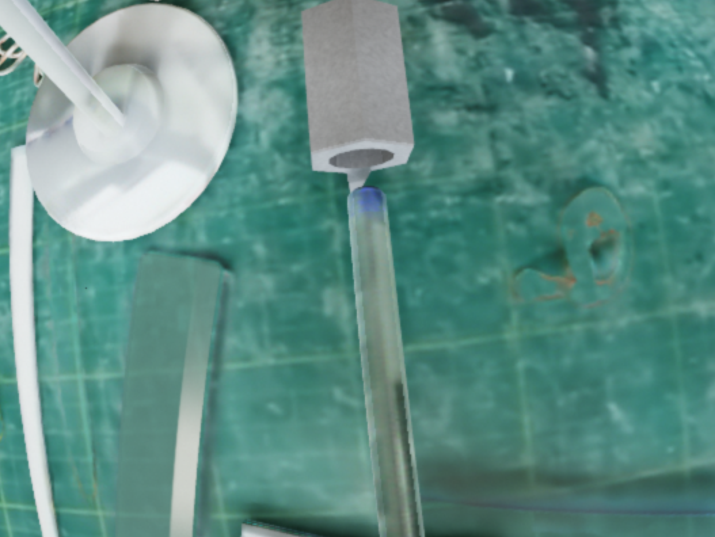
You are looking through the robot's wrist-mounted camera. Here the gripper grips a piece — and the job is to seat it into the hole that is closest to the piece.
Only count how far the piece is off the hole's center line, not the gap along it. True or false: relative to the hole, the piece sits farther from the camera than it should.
True

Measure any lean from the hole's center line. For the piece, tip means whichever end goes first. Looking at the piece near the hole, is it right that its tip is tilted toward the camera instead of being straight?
No
